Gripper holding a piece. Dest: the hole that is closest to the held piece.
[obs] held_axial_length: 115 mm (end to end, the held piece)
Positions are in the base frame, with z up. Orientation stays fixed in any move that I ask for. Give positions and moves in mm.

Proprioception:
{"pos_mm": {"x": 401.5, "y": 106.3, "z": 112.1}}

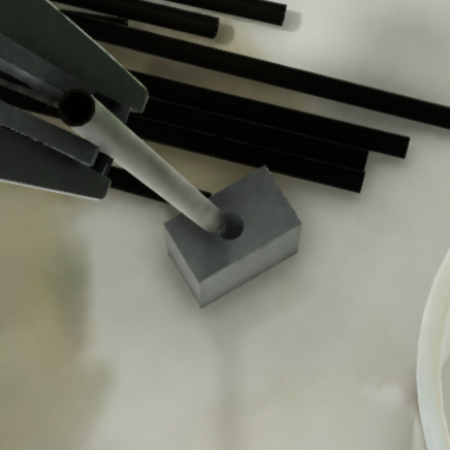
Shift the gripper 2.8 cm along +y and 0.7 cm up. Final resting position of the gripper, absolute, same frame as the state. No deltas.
{"x": 401.5, "y": 134.3, "z": 119.1}
